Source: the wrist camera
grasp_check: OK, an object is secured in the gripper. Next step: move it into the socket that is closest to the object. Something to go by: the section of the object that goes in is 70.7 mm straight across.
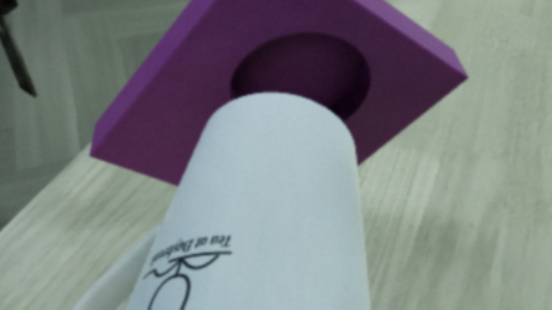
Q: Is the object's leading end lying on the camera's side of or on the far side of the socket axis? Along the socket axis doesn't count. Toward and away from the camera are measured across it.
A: camera's side
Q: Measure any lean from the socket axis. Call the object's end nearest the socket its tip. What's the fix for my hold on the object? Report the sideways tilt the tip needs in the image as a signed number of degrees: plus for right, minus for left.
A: -13°
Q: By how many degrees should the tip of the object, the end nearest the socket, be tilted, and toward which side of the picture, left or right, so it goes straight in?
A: 13° to the left
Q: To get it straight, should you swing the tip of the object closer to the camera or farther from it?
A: closer
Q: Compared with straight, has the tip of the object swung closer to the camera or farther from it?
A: farther
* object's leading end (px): (280, 147)
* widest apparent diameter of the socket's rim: 142 px
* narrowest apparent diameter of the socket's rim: 102 px
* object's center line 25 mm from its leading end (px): (272, 190)
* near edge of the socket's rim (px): (293, 33)
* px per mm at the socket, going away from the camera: 1.4
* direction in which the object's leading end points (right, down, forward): [0.09, -0.65, 0.76]
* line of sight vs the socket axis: 44°
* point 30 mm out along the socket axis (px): (309, 132)
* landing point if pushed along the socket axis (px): (272, 89)
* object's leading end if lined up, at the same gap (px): (312, 146)
